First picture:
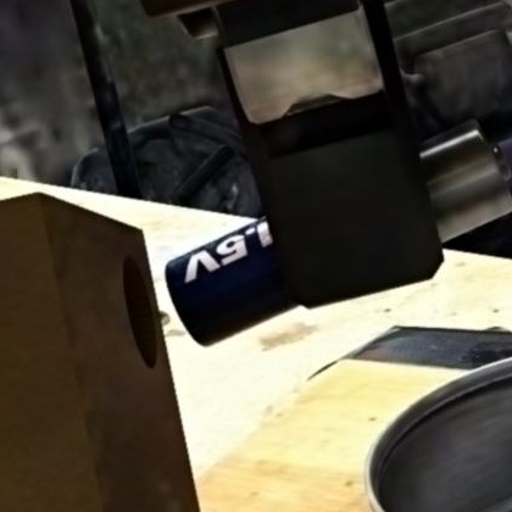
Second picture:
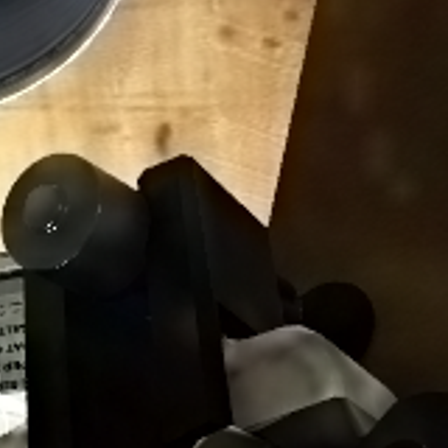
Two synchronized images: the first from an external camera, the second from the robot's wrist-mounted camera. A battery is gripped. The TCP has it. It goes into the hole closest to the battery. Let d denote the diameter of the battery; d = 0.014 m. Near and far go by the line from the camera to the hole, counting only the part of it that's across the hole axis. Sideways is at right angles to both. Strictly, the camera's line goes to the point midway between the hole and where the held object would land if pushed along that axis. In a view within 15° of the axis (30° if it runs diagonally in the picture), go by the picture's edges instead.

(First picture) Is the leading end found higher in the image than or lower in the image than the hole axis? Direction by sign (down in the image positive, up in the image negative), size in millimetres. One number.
0.5
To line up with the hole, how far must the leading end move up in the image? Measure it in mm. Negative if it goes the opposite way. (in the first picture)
0.5
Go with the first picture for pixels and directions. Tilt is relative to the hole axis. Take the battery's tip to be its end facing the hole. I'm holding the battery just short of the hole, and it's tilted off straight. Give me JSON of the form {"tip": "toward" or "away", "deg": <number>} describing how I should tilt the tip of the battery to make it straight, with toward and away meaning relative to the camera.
{"tip": "toward", "deg": 6}
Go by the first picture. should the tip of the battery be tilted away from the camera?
no
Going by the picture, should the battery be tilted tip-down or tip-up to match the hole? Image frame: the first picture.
tip-up
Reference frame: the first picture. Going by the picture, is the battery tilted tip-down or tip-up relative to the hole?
tip-down
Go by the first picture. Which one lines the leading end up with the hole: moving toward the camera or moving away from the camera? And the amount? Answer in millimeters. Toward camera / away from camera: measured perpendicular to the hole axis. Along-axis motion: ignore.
toward, 7.3 mm
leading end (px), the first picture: (186, 305)
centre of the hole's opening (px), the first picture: (140, 311)
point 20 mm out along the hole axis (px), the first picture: (278, 282)
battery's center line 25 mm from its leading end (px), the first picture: (339, 235)
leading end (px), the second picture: (259, 320)
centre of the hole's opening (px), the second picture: (323, 333)
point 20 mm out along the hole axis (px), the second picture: (244, 268)
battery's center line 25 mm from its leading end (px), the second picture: (164, 271)
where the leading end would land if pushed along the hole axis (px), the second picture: (279, 336)
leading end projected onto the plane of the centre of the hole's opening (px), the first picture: (151, 313)
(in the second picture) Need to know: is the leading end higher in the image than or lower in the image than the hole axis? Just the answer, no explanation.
lower
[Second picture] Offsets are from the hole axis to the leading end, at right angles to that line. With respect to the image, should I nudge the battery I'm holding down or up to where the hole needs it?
up
